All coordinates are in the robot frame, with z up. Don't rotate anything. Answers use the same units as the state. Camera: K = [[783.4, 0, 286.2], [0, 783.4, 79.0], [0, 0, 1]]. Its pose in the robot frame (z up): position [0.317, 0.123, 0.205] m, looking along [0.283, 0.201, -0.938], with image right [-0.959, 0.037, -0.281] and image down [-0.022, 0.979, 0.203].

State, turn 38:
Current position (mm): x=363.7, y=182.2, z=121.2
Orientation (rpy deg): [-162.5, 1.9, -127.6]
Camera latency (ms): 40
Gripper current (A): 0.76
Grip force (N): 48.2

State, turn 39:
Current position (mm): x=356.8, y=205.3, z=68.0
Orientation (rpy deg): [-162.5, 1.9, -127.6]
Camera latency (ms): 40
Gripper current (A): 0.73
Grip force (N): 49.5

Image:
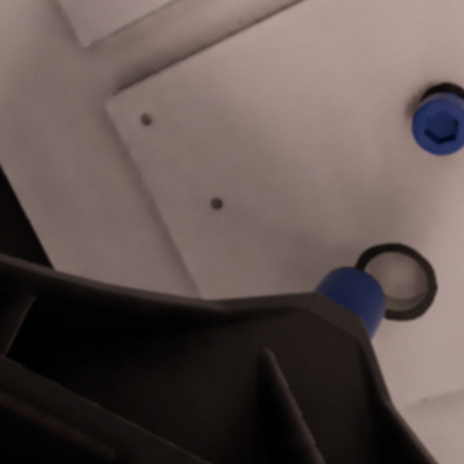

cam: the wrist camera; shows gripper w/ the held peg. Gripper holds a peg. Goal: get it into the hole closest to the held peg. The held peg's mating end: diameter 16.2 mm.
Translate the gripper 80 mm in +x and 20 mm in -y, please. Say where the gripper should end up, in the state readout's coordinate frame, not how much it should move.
x=436.8, y=185.3, z=68.0
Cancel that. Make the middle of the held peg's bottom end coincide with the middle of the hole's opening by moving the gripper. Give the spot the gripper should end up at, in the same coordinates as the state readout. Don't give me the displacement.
x=351.1, y=213.7, z=40.4
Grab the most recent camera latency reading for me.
40 ms
